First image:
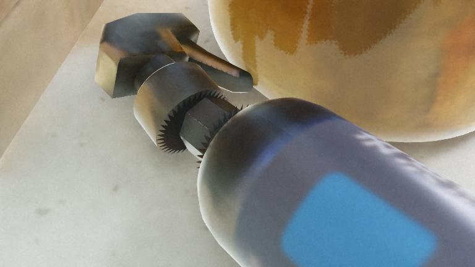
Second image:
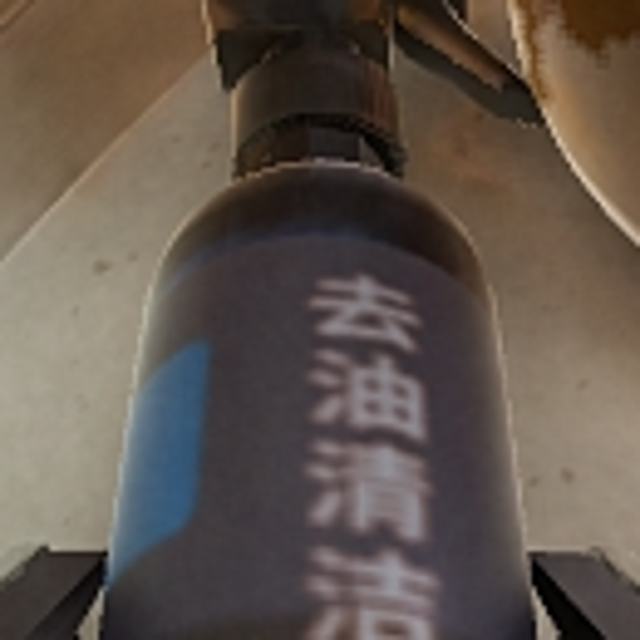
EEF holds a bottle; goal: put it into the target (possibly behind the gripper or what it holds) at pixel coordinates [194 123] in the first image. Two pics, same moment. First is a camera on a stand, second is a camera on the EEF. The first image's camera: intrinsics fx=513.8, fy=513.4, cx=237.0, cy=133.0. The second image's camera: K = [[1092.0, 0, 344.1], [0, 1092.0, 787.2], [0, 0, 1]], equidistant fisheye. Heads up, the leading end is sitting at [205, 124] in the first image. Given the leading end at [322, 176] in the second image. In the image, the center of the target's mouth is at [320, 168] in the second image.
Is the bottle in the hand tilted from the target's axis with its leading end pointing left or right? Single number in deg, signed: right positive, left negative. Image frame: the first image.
-9
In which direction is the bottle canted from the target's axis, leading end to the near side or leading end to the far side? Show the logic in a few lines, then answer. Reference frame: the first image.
If it were straight, the bottle would be seen about 59° from end-on
It's seen about 45° from end-on
Its back end leans 59 - 45 = 14° to the near side, so its leading end points to the far side
Answer: Far side
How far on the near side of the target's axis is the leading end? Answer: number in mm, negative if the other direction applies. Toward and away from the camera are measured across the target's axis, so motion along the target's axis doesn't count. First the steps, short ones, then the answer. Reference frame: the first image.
The first image: leading end at [205, 124], target at [194, 123]
The second image: leading end at [322, 176], target at [320, 168]
Let g be the gap along the axis, d the offset away from the first image's camera, and s the offset to the right in the first image
s ≈ 2.8 mm
In the first image it looks 2.8 mm out along the axis: 0.85 g + 0.53 d = 2.8
In the second image it looks 0.1 mm across the axis (right is positive): 0.66 d + 0.75 s = 0.1
Solving: g = 5.2 mm, d = -3.0 mm
Answer: 3.0
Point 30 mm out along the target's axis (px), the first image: [244, 185]
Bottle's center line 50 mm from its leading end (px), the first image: [310, 204]
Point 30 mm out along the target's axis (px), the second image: [330, 311]
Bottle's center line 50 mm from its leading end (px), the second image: [319, 385]
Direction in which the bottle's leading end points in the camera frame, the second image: [-0.01, -0.92, 0.39]
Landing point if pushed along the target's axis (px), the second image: [320, 153]
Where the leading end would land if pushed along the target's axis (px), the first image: [197, 114]
